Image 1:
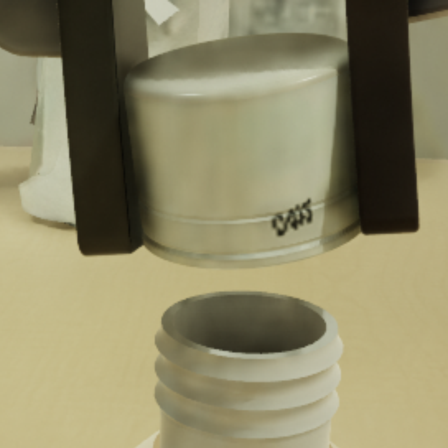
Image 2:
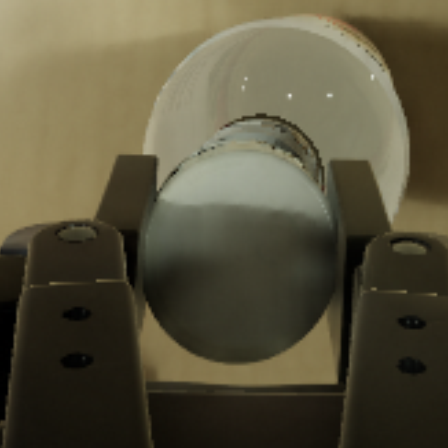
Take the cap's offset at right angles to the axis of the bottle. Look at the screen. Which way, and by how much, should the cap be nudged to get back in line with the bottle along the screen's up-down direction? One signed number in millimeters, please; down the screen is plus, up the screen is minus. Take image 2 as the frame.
-3.3 mm
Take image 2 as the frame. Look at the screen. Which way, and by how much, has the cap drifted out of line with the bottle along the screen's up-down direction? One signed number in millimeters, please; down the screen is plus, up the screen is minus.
+3.3 mm
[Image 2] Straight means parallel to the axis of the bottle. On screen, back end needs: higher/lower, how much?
Lower, 4.7°
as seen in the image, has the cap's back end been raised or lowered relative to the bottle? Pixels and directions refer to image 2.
it's been raised.
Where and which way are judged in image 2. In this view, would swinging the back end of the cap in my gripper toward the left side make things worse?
No
